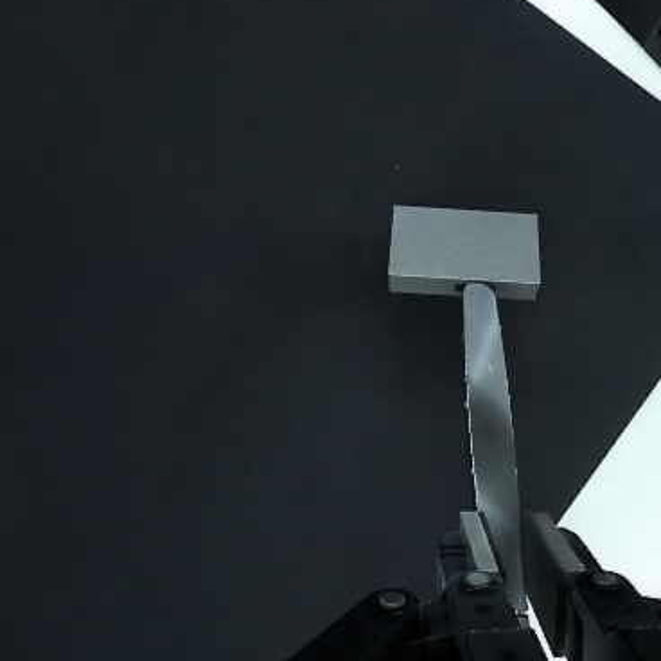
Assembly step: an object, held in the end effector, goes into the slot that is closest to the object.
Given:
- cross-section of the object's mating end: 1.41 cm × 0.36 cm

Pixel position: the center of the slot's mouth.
(475, 288)

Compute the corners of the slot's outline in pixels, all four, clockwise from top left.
(455, 283), (496, 286), (494, 293), (454, 291)

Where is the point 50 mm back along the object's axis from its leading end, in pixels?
(488, 409)

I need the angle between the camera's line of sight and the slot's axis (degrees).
54°

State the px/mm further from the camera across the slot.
1.6

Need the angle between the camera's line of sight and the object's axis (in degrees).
53°

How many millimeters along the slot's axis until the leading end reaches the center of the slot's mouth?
2.1 mm

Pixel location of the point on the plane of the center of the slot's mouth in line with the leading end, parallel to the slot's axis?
(476, 281)

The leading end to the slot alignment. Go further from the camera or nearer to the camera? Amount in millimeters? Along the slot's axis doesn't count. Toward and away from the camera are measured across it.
further, 4.4 mm

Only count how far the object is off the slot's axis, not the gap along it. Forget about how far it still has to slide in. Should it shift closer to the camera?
No

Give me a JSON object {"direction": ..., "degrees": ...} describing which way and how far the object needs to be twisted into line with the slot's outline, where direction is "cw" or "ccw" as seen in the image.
{"direction": "ccw", "degrees": 14}

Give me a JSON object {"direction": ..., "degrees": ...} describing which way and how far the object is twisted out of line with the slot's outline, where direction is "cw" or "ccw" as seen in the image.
{"direction": "cw", "degrees": 14}

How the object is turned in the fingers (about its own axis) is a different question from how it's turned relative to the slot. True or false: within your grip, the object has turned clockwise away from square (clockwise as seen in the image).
True

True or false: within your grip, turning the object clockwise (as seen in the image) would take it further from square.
True

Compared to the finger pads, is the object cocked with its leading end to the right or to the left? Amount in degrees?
0°

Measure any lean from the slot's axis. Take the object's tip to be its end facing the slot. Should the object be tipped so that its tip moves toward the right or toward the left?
Its tip should move toward the right.

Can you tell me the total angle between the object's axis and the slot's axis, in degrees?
5°
